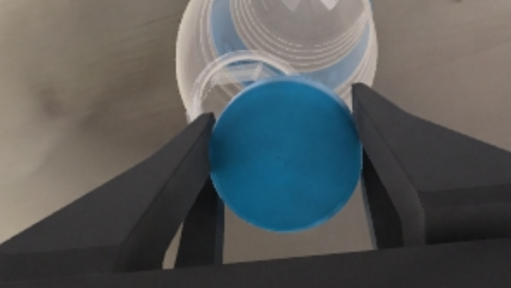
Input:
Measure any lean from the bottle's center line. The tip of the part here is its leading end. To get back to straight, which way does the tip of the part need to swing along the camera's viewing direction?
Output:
Toward the camera
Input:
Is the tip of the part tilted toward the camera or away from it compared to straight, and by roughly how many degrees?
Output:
Away from the camera, 12°
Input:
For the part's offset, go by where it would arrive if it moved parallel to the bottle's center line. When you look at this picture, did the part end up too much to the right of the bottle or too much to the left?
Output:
right
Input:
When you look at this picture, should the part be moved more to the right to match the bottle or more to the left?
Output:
left
